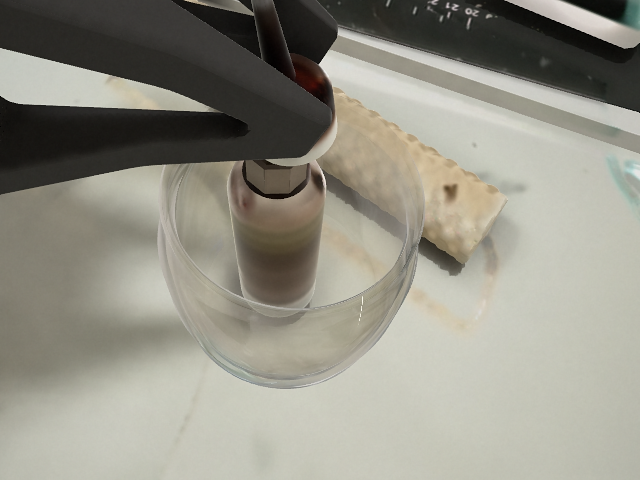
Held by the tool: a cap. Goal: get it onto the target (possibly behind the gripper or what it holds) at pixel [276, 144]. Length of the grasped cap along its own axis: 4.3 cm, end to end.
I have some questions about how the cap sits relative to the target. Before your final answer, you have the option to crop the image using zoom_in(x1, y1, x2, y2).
zoom_in(150, 0, 420, 270)
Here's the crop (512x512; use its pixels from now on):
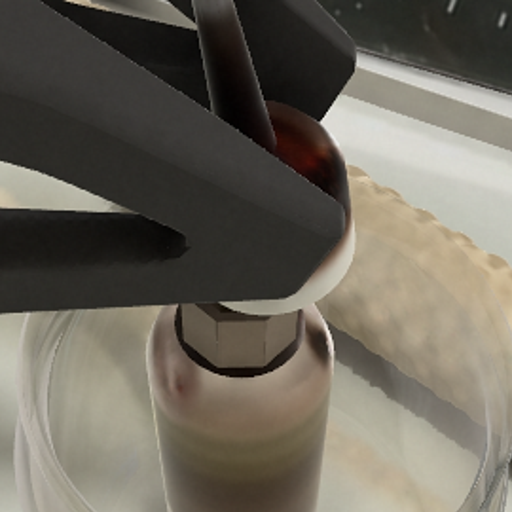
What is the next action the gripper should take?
Tilt the cap's top 10 degrees to the right and 3 degrees further from the camera, pivoting on its leading end. Shift the cap 4.0 mm to the left. Then slide it straight on.
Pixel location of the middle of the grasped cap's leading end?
[273, 250]
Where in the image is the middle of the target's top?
[239, 273]
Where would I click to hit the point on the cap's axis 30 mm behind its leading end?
[229, 71]
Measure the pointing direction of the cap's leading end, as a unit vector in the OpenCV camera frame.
[0.11, 0.44, 0.89]
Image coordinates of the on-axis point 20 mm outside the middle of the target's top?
[241, 162]
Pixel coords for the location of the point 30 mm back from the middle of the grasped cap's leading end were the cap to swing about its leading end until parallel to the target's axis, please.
[283, 60]
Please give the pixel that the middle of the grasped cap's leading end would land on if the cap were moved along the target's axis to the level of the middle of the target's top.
[271, 275]
